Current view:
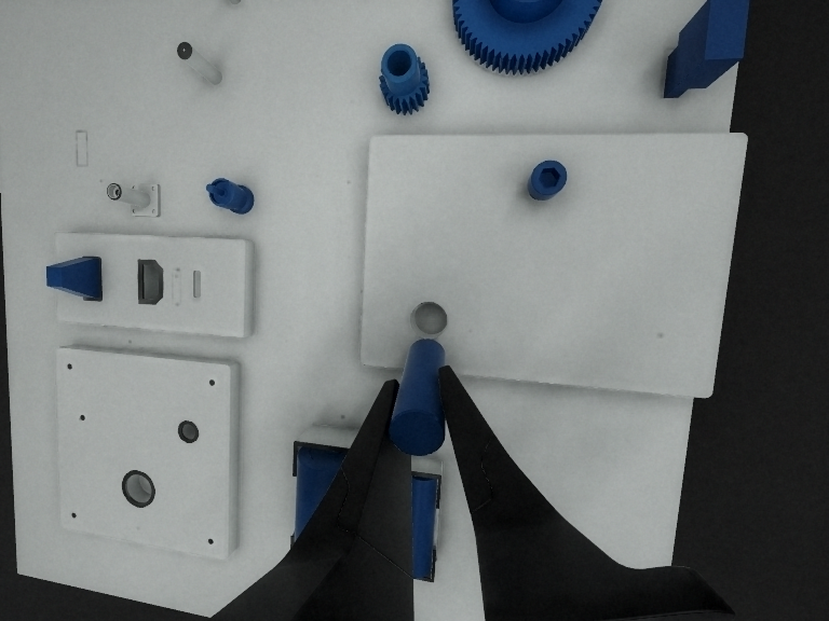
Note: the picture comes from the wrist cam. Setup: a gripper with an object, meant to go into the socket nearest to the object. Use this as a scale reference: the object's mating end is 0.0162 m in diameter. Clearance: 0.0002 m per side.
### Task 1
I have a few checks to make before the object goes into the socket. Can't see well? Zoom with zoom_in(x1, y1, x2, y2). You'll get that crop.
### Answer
zoom_in(350, 280, 540, 470)
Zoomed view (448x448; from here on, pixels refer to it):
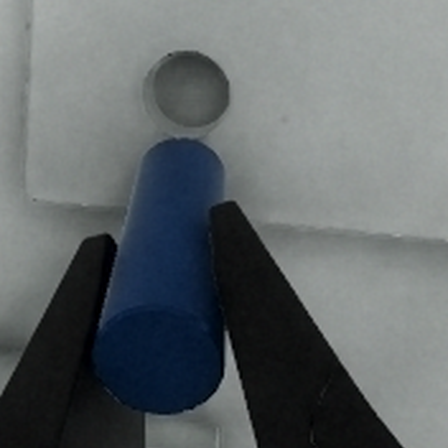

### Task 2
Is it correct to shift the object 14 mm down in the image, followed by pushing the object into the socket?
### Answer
Not yet. That move goes the wrong way. Swing the object's back end 3° left and 14° up in the image, pivoting on its leading end. Shift the object 14 mm up in the image. Then push it straight in.
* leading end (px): [181, 177]
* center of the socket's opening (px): [186, 94]
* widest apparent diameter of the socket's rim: 88 px
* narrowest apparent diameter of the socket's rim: 85 px
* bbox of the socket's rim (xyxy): [143, 51, 229, 137]
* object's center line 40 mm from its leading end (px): [163, 311]
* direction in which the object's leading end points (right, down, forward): [0.10, -0.31, 0.94]
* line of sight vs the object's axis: 26°
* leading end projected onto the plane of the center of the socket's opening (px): [186, 167]
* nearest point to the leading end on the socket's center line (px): [181, 99]
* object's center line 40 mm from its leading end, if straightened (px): [148, 240]
